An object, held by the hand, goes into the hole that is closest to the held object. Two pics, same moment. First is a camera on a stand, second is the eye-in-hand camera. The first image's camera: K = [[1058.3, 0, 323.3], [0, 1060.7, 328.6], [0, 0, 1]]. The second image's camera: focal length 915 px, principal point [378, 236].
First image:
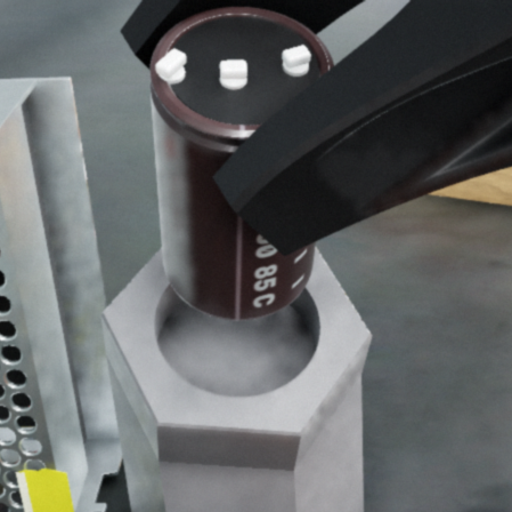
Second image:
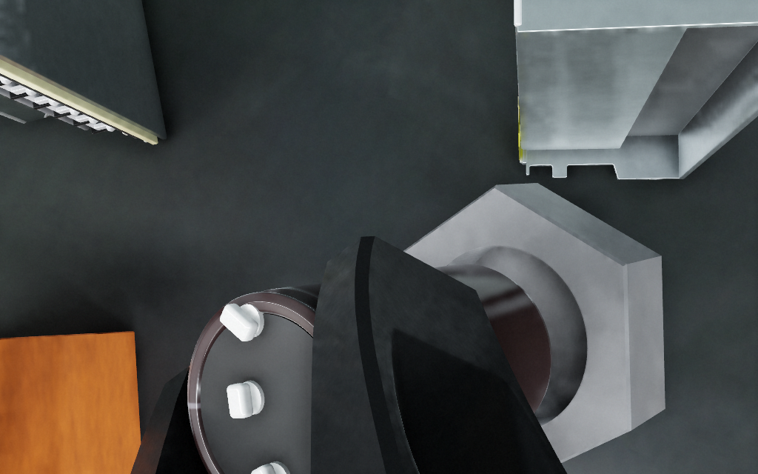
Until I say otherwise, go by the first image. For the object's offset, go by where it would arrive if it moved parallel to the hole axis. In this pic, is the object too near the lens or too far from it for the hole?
Too far
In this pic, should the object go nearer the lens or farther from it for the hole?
Nearer
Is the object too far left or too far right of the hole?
left
